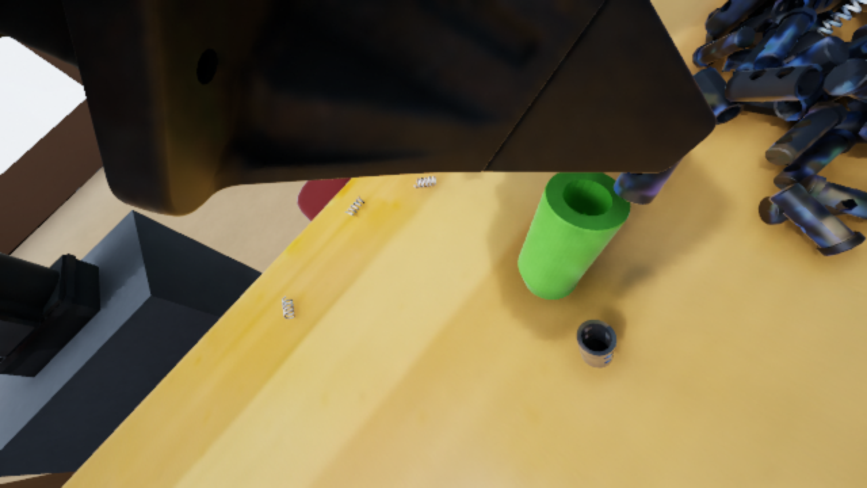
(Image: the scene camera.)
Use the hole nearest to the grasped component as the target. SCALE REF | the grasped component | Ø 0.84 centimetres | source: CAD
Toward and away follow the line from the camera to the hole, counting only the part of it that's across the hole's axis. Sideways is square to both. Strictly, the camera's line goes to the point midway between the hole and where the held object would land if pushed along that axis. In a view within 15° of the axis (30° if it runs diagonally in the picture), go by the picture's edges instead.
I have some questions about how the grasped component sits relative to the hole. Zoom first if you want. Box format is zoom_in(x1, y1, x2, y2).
zoom_in(500, 130, 710, 340)
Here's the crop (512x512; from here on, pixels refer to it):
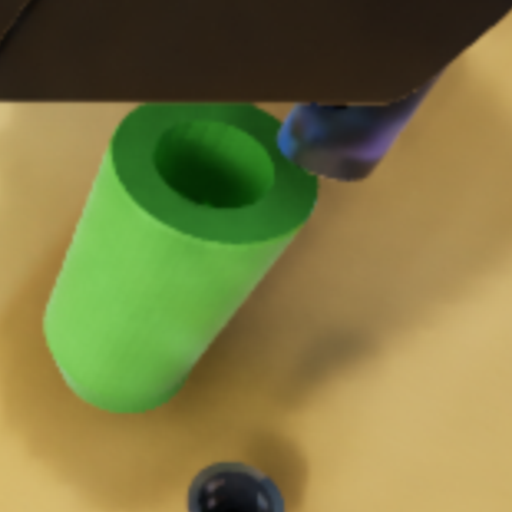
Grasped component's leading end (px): (321, 156)
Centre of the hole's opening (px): (213, 163)
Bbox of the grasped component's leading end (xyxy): [274, 130, 371, 184]
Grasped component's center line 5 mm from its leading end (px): (352, 108)
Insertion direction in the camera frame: [0.03, 0.54, 0.84]
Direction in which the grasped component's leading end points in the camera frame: [-0.11, 0.72, 0.68]
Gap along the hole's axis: 2.5 mm
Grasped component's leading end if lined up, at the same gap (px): (223, 145)
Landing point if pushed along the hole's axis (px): (309, 173)
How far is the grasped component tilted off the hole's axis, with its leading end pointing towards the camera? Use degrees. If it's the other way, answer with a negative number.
16
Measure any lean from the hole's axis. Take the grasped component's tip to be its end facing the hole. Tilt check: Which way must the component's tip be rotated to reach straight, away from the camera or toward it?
The tip must be rotated 16° away from the camera.
